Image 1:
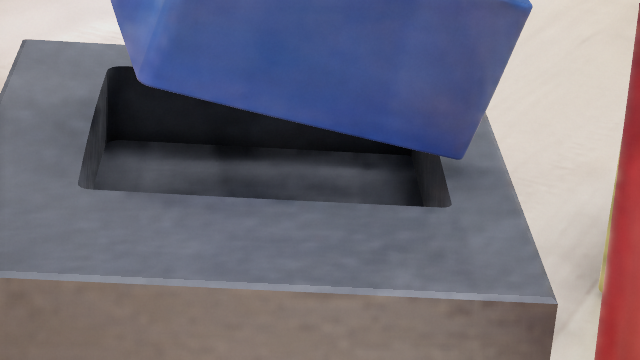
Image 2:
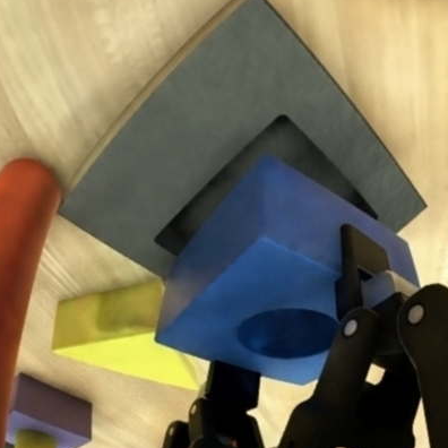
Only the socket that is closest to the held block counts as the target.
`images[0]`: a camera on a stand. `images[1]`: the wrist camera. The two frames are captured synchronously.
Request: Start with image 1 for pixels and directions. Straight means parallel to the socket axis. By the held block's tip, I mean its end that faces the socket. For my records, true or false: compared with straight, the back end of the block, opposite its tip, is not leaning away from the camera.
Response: True
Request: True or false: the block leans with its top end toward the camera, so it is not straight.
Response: True
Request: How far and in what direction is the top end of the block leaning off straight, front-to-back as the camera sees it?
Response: 3° toward the camera
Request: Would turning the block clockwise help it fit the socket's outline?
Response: Yes.
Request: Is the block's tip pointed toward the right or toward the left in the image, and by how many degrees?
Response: Toward the left, 17°
